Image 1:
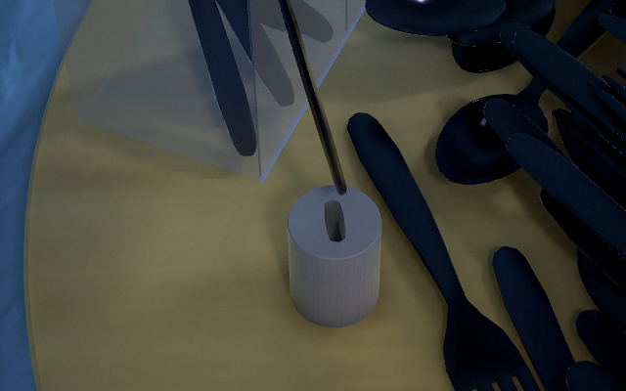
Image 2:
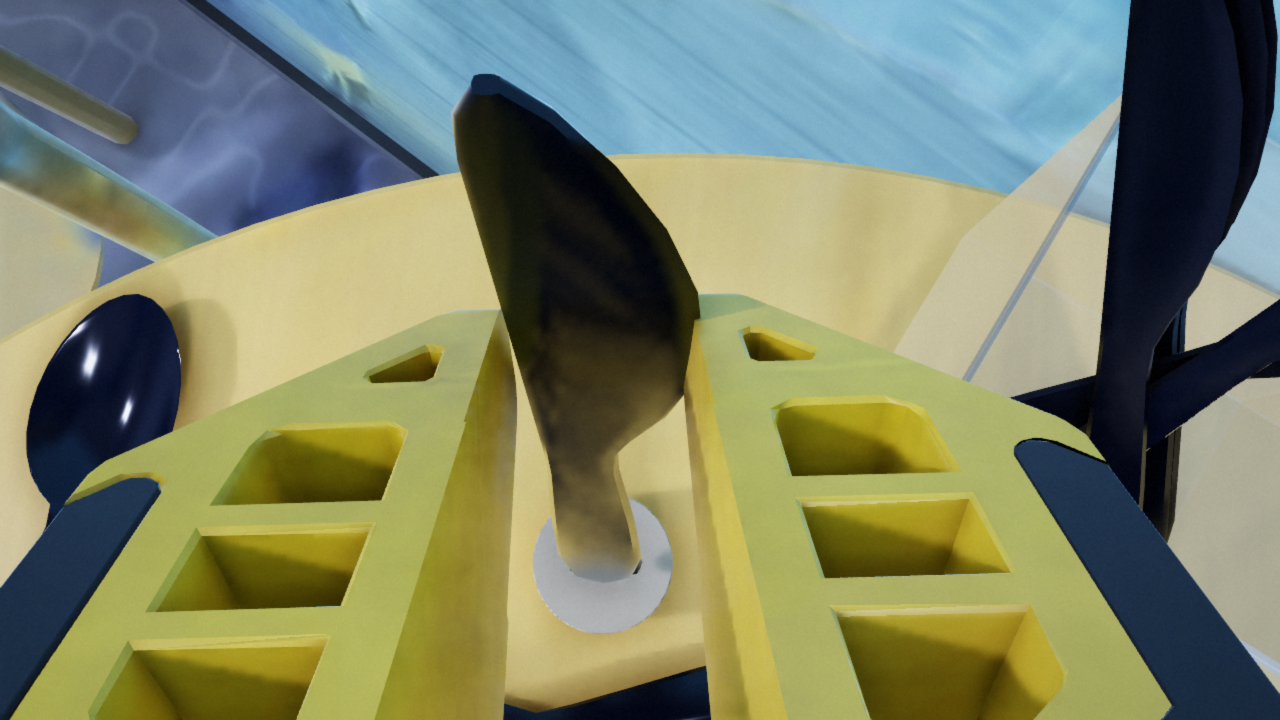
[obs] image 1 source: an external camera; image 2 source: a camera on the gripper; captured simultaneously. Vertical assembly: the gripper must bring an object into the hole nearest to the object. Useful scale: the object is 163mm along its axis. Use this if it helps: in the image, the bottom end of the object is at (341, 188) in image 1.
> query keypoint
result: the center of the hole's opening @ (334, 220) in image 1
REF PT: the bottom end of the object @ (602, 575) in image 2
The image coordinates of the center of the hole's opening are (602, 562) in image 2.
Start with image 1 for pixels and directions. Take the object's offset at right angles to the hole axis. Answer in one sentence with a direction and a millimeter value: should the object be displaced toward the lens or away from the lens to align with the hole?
It should be displaced 0.7 mm toward the lens.

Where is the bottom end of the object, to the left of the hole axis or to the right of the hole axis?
Right

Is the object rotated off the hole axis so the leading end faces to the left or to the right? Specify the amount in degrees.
Right, 11°

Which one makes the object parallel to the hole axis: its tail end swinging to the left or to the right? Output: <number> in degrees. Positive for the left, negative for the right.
-11

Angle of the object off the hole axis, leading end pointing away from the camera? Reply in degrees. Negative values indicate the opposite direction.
1
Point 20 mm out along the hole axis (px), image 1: (334, 177)
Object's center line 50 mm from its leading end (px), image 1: (306, 70)
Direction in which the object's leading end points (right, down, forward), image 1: [0.20, 0.60, 0.77]
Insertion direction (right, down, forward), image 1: [0.01, 0.63, 0.78]
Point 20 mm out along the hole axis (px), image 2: (599, 564)
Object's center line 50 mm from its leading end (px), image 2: (600, 516)
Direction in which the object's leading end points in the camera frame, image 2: [-0.02, 0.34, 0.94]
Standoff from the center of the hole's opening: 13.9 mm
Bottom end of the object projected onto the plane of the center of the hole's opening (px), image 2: (604, 573)
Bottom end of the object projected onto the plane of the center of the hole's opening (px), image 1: (341, 218)
